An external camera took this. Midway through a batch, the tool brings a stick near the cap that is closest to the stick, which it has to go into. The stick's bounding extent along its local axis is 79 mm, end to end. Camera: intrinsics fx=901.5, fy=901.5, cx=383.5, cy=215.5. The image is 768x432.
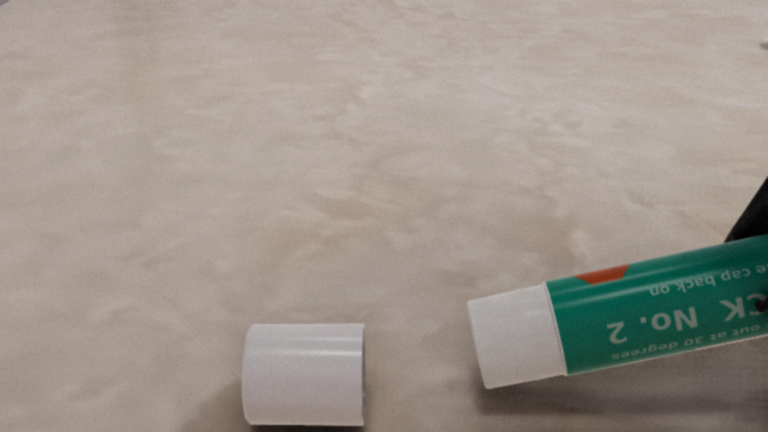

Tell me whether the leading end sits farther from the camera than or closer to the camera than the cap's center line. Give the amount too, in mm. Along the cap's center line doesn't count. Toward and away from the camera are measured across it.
Can't tell exactly from this view: probably between 5 mm closer and 15 mm farther. I'd look again from closer, or from another side.
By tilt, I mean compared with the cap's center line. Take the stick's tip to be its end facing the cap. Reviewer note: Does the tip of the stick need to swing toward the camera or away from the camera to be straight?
The tip needs to swing 8° toward the camera.
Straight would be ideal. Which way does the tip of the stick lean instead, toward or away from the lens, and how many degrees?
Away from the lens, 8°
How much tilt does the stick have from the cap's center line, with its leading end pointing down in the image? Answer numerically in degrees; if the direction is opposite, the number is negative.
12
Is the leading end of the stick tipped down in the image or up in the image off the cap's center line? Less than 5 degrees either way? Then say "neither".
Down
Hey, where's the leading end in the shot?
(476, 345)
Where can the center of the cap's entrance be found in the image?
(363, 374)
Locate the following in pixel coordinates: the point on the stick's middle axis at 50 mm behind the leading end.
(729, 292)
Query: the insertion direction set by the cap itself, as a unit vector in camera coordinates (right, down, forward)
[-1.00, 0.00, 0.01]
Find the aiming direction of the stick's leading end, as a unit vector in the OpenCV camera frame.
[-0.97, 0.22, 0.11]
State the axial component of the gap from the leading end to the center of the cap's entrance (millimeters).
22 mm
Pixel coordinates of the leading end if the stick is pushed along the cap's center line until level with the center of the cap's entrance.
(364, 344)
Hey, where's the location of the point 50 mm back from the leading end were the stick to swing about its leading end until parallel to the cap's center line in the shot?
(728, 345)
